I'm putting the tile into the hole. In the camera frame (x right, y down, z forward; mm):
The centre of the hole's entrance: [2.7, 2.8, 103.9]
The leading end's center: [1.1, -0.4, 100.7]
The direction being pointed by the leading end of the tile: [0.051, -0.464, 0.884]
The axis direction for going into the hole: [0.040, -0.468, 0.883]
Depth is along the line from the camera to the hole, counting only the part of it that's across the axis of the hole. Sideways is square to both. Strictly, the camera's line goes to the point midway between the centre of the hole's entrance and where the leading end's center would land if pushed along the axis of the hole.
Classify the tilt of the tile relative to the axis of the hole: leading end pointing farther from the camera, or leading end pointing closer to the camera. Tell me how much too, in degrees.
0°
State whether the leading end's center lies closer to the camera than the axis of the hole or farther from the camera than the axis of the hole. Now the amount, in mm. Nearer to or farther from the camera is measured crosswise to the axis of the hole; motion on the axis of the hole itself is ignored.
Closer, 4.4 mm
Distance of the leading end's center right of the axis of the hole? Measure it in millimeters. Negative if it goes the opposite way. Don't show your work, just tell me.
-1.7
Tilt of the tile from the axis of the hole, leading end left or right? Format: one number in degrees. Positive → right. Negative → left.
1
